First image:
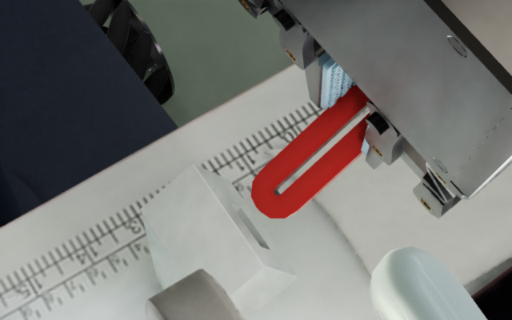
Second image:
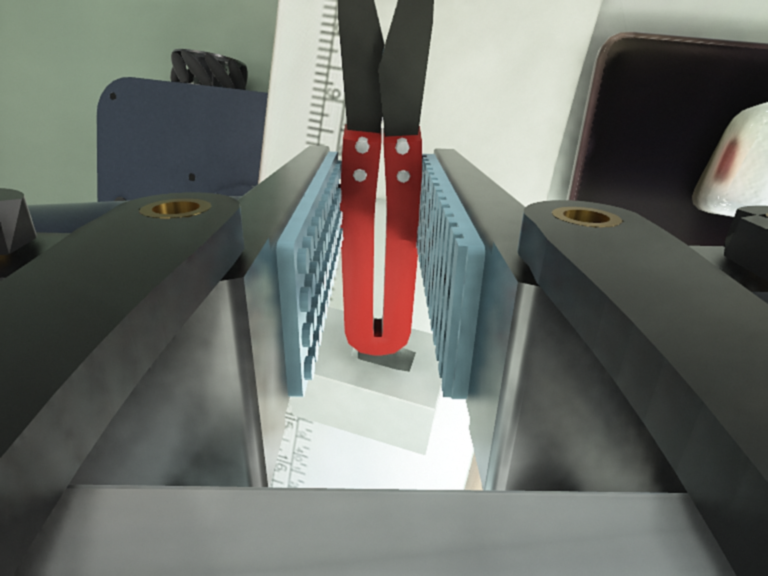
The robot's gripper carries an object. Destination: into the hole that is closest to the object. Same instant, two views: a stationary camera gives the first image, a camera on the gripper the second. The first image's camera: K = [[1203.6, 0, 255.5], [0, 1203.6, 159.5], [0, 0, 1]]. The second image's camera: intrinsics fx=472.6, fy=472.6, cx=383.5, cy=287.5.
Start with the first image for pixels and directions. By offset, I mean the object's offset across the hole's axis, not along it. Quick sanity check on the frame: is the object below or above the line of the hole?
Above
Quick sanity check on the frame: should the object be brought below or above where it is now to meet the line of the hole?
Below
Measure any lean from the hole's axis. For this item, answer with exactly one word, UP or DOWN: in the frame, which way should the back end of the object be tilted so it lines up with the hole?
DOWN
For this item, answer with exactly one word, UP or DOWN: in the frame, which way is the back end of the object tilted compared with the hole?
UP
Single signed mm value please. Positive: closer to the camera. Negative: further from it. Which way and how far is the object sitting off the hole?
3.3
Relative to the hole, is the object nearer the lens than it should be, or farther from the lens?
Nearer
